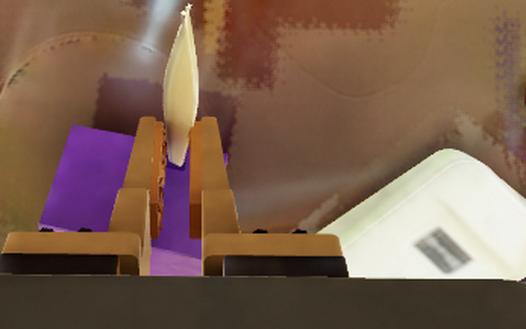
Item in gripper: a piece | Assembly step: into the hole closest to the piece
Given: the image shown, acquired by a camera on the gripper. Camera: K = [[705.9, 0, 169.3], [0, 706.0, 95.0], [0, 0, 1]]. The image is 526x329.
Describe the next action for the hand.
Turn the piece 16.0° counterclockwise, as seen from its back end. Move the piece 1.3 mm left and 8.4 mm farther from the camera. Then guide it straight in.
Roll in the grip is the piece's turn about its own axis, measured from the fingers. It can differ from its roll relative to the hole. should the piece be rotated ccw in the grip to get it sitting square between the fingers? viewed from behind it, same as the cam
yes
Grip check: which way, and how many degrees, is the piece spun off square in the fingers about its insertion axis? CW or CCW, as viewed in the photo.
CW 26.9°
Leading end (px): (175, 161)
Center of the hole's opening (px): (171, 162)
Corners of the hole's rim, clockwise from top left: (158, 153), (187, 158), (184, 171), (155, 166)
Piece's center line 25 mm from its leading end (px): (178, 116)
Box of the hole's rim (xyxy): [155, 153, 187, 171]
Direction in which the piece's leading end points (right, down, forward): [-0.03, 0.57, 0.82]
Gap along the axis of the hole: 16.5 mm
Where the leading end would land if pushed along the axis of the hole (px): (175, 185)
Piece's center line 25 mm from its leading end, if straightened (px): (176, 118)
